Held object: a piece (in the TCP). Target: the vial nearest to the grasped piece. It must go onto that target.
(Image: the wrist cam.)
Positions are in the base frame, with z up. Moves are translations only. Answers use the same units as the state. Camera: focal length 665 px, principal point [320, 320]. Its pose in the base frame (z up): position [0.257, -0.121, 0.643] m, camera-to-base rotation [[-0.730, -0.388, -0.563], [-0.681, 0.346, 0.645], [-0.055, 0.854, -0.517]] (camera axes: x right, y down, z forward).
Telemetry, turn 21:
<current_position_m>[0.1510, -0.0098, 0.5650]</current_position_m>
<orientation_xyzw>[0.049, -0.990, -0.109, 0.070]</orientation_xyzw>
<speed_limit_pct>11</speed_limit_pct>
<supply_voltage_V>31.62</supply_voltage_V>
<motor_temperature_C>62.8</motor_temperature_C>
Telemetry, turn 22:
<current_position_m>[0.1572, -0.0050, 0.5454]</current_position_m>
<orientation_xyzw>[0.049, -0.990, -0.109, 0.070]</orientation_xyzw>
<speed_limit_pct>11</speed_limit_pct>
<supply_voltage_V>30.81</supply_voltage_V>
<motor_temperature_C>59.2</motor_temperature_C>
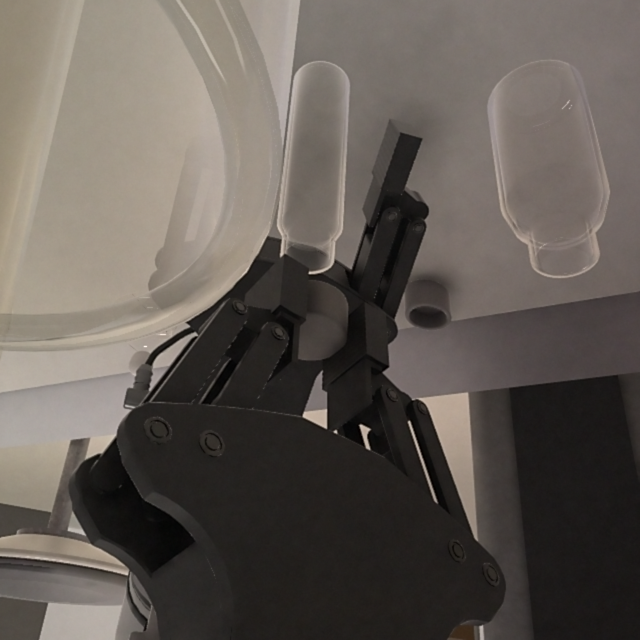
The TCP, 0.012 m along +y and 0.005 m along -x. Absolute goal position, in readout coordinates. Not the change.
[0.1522, 0.0070, 0.5454]
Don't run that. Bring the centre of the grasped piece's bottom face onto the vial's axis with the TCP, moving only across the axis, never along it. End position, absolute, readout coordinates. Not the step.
[0.1558, 0.0003, 0.5454]
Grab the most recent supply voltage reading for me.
30.81 V
